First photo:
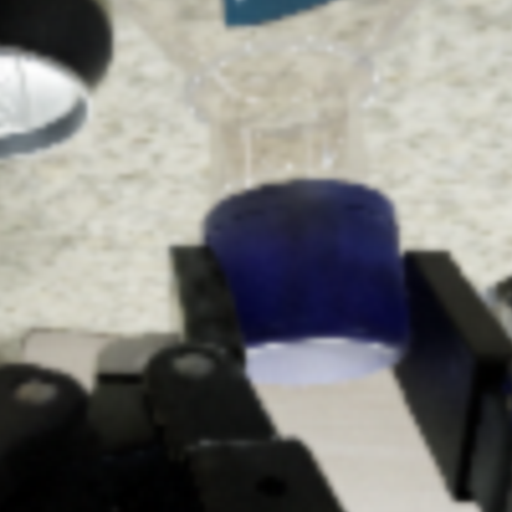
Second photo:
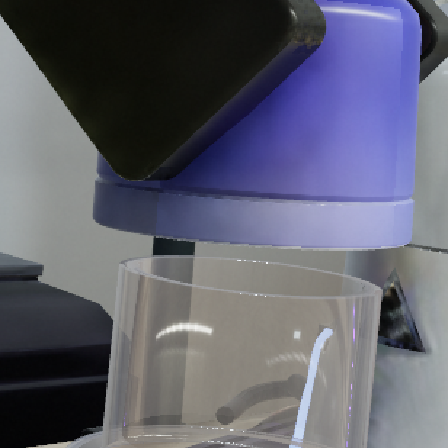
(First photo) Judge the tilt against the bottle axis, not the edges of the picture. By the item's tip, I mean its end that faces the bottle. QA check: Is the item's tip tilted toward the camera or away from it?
The tip is tilted 2° away from the camera.
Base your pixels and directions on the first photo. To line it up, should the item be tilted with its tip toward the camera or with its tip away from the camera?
Tilt it 2° with its tip toward the camera.
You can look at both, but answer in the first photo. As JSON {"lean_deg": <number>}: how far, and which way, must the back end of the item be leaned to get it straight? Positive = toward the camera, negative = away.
{"lean_deg": -2}
